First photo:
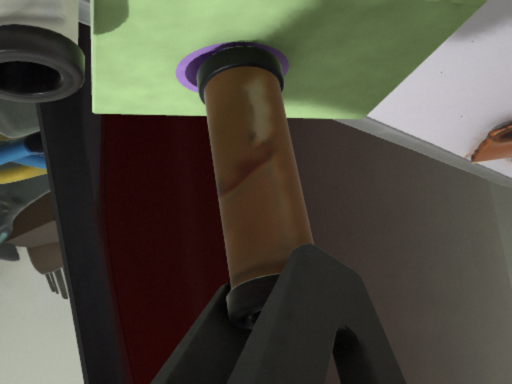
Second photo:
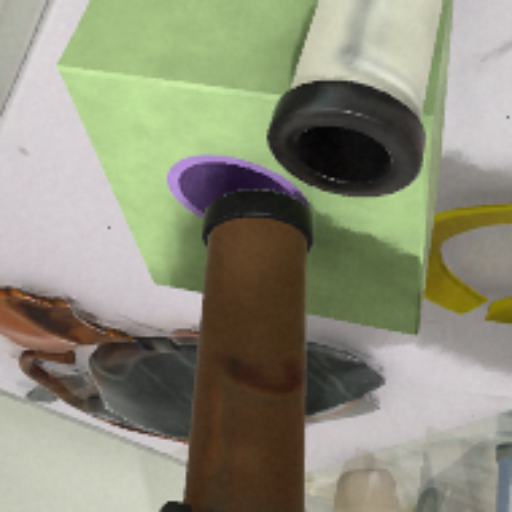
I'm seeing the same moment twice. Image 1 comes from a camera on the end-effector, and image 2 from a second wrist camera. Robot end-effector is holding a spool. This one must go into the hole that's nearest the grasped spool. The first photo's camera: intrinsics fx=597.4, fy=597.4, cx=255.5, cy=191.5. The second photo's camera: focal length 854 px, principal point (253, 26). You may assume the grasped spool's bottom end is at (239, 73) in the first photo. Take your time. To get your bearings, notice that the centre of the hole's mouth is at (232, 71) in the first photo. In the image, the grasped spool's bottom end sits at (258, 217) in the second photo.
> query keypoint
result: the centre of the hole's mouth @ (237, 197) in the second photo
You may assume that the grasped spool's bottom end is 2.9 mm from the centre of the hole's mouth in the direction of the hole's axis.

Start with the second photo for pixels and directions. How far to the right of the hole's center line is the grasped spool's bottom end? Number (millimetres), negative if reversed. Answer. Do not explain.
4.4
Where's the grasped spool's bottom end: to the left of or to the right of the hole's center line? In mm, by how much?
4.4 mm right
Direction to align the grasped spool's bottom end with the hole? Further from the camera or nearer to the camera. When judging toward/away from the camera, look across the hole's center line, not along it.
Further
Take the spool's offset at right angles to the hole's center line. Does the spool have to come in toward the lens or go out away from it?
out
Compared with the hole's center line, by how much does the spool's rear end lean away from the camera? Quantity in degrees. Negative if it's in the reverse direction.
-4.2
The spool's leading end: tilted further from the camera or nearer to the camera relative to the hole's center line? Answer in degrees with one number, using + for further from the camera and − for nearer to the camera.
4.2
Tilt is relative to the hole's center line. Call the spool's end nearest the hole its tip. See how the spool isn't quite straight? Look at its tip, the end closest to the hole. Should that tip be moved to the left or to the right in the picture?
Right
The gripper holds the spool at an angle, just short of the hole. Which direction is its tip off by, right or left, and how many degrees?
Left, 10.7 degrees
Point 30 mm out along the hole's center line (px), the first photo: (244, 199)
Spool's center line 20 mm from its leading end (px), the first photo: (250, 152)
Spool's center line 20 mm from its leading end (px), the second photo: (252, 332)
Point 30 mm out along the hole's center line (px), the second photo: (185, 370)
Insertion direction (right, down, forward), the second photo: [0.25, -0.74, 0.63]
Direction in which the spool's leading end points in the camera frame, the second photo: [0.05, -0.73, 0.68]
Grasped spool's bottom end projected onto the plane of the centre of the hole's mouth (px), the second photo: (263, 202)
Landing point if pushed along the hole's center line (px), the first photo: (238, 61)
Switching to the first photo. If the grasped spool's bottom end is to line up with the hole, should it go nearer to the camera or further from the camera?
Further
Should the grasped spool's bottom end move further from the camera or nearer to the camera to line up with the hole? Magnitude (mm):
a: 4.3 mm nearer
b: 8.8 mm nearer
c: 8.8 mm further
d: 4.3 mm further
d
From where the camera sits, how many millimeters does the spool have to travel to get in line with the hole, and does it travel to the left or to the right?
1.4 mm, to the left
